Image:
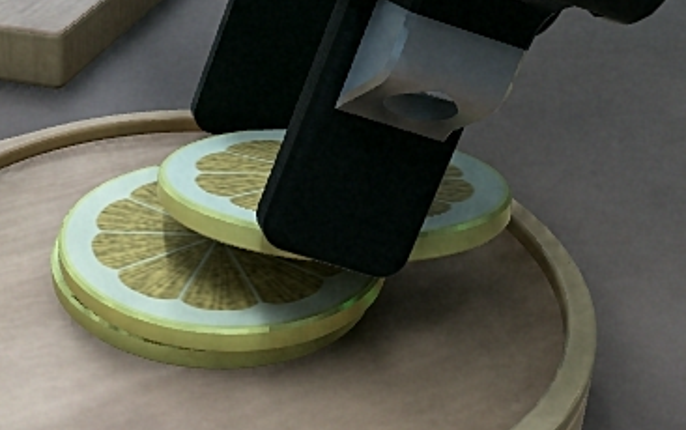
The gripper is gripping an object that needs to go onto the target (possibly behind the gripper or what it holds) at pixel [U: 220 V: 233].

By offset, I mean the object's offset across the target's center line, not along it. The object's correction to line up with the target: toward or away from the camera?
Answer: Away

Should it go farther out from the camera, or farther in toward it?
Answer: Farther out from the camera, 2.6 mm.

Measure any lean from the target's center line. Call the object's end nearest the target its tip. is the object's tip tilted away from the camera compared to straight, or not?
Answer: no

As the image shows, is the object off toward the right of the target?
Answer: Yes
